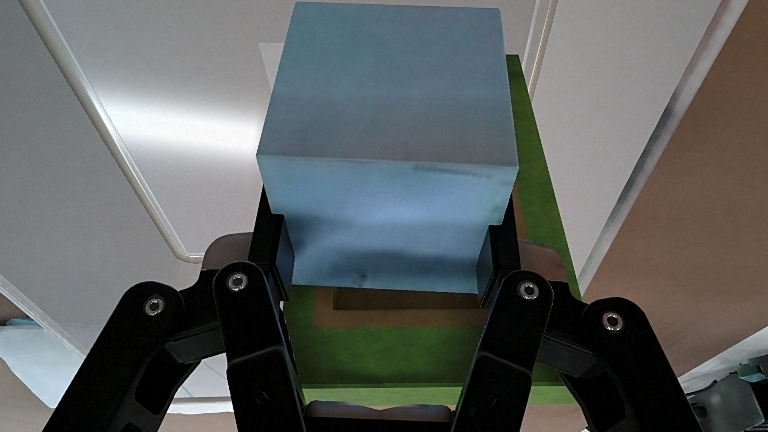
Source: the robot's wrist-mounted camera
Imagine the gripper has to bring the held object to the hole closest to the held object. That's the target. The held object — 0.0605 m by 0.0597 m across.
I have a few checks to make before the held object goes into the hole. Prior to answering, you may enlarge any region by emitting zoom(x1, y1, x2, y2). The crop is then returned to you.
zoom(160, 0, 560, 400)
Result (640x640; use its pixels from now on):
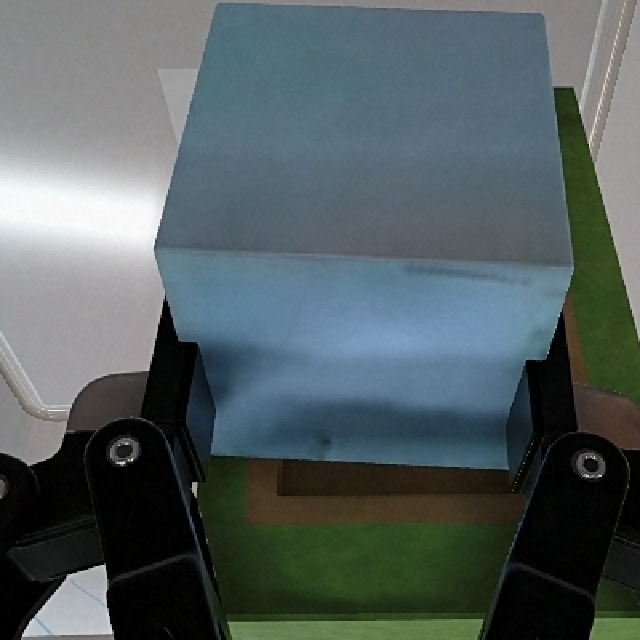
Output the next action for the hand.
Turn the held object 4° anticlockwise, as seen from its back end. Move the held object 11.9 mm to the right and 2.5 mm nearer to the camera. Then guide it straight in.
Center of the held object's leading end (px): (367, 340)
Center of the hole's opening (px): (420, 368)
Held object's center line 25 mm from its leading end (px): (369, 264)
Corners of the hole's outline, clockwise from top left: (287, 264), (539, 263), (581, 493), (275, 496)
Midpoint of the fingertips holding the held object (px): (367, 266)
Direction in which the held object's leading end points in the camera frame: [0.00, 0.58, 0.81]
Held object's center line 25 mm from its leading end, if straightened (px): (369, 262)
